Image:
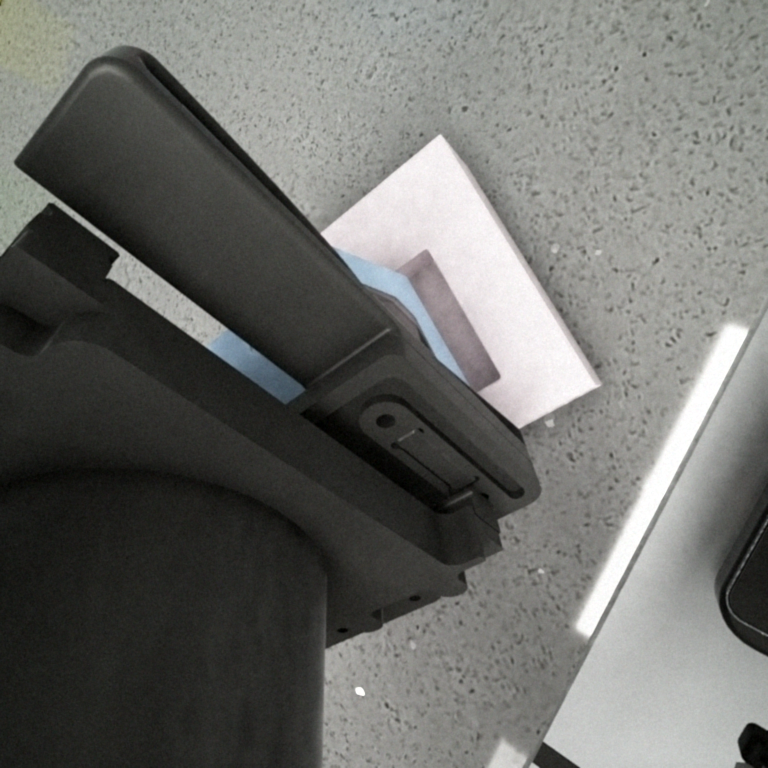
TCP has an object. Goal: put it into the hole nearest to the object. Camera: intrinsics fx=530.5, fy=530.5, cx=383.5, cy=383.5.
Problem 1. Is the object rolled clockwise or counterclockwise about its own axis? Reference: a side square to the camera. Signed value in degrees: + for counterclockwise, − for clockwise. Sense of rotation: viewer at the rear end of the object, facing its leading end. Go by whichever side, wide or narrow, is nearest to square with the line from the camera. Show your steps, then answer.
Across its leading end, its midline runs from (351, 315) to (419, 439)
Square to the camera, that would run from (383, 303) to (385, 448)
So it's rolled about 30° counterclockwise
Answer: 30
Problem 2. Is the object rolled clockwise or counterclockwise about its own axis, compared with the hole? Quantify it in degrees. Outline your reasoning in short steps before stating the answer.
Across its leading end, its midline runs from (351, 315) to (419, 439)
Matched to the hole, that would run from (352, 314) to (418, 440)
So it's rolled about 1° counterclockwise
Answer: Counterclockwise, 1 deg
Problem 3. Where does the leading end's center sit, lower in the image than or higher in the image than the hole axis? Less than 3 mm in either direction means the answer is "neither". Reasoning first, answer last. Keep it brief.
Leading end at (384, 375), hole at (403, 350)
Gap along the axis ≈ 3.1 mm
Pushed straight in, it lands at (388, 375)
Its miss has a component of 26.3 px down in the image
Scale that way ≈ 2.55 px/mm
Offset = 26.3 / 2.55 = 10.3 mm
Answer: Lower
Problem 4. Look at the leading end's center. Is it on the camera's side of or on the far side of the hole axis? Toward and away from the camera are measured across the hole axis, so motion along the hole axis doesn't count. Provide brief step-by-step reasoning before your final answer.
Leading end at (384, 375), hole at (403, 350)
Gap along the axis ≈ 3.1 mm
Pushed straight in, it lands at (388, 375)
Its miss has a component of 13.8 px away from the camera
Scale that way ≈ 2.32 px/mm
Offset = 13.8 / 2.32 = 5.9 mm
Answer: Far side
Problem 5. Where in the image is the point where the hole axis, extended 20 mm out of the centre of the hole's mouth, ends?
(380, 347)
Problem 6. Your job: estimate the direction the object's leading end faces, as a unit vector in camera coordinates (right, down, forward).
[0.44, -0.02, 0.90]
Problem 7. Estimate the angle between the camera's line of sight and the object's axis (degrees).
26 deg
